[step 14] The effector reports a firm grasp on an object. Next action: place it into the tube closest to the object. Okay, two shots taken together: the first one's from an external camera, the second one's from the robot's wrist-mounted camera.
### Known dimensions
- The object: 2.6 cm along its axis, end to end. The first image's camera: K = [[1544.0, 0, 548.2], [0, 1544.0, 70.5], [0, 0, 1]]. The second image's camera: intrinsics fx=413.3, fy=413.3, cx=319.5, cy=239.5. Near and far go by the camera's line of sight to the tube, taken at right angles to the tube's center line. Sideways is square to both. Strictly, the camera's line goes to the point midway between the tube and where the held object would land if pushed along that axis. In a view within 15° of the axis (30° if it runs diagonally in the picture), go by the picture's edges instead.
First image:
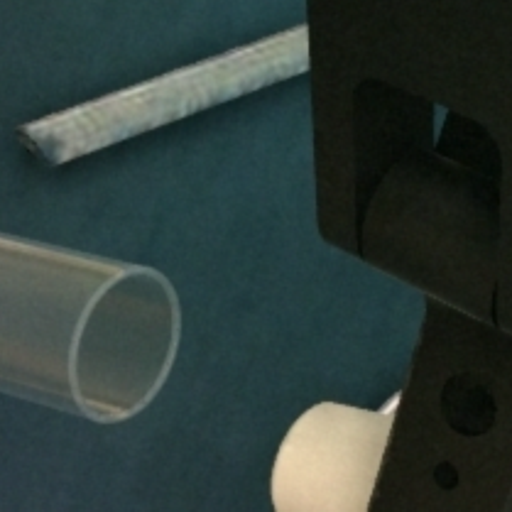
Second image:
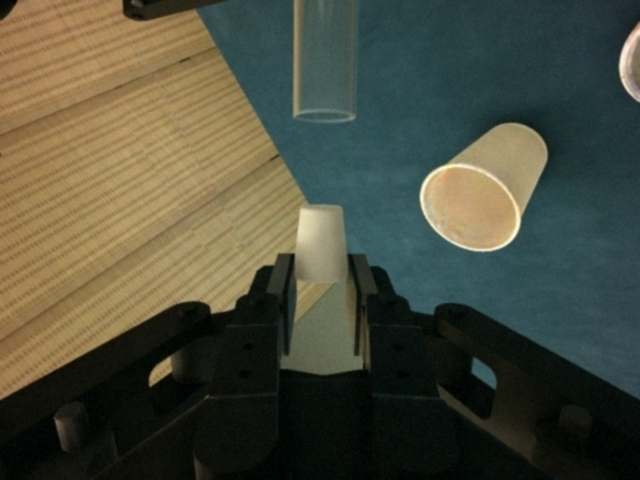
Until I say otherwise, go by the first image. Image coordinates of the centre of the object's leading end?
(306, 460)
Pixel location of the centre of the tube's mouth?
(130, 345)
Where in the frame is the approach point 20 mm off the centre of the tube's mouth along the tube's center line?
(250, 378)
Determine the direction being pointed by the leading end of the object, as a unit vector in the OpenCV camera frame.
[-0.88, -0.20, 0.43]
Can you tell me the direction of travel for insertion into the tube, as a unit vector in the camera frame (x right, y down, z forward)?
[-0.89, -0.13, 0.44]
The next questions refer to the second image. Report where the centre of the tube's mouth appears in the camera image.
(324, 118)
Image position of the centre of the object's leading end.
(321, 206)
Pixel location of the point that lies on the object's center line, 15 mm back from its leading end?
(321, 246)
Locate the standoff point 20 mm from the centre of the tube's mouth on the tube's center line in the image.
(323, 178)
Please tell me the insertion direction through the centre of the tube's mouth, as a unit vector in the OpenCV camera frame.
[0.01, -0.99, -0.12]
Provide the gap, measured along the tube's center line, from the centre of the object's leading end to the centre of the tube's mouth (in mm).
29.8
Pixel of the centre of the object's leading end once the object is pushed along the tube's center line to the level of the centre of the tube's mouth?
(322, 122)
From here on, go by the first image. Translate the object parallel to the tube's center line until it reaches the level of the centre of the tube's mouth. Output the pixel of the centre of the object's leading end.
(122, 406)
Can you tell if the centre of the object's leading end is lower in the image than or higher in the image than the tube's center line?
lower
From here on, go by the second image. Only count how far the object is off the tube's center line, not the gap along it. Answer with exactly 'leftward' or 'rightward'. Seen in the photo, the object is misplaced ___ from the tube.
leftward
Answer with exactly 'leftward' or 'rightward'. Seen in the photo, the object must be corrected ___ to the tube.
rightward
